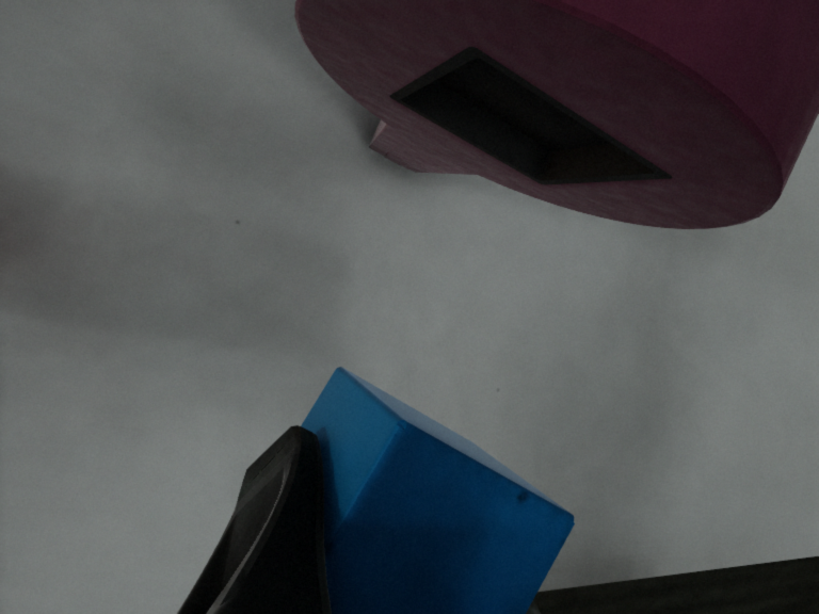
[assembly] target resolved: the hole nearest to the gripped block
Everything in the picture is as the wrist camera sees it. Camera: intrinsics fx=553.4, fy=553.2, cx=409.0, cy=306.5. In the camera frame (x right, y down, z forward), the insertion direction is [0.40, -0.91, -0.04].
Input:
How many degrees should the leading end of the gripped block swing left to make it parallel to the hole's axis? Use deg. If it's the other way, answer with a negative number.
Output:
7
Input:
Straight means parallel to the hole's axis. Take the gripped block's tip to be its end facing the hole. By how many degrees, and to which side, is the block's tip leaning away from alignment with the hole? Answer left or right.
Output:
7 degrees, right
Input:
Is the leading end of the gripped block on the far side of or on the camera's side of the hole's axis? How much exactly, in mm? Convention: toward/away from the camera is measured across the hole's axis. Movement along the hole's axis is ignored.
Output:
15 mm to the camera's side
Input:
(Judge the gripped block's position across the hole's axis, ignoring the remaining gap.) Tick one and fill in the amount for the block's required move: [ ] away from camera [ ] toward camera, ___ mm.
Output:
Away from camera, 15 mm
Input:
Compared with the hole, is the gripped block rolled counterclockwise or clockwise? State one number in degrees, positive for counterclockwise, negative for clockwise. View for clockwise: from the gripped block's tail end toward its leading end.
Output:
-1
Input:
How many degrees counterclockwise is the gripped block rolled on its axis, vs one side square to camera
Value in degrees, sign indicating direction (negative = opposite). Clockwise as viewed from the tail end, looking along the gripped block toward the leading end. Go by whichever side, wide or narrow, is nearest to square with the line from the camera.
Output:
-32
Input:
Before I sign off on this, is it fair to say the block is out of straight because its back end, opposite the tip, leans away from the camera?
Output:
No
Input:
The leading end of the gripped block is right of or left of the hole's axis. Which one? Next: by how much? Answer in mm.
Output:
15 mm right
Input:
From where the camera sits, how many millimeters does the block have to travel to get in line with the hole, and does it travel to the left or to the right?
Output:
15 mm, to the left
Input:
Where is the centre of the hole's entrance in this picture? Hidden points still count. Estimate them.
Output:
(515, 132)
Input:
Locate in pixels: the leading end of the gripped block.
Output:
(446, 434)
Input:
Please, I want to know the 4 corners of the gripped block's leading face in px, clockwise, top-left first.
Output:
(337, 363), (473, 442), (580, 519), (402, 419)
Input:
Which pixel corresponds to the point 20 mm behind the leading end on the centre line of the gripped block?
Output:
(404, 506)
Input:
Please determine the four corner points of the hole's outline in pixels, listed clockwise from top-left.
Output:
(400, 99), (477, 56), (657, 173), (539, 180)
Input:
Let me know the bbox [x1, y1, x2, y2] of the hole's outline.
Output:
[400, 56, 657, 180]
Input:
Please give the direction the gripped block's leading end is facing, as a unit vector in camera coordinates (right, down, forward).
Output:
[0.52, -0.85, 0.10]
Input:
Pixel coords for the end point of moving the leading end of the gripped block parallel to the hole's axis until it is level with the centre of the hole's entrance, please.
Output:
(579, 136)
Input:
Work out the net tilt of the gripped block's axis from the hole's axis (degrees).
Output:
11
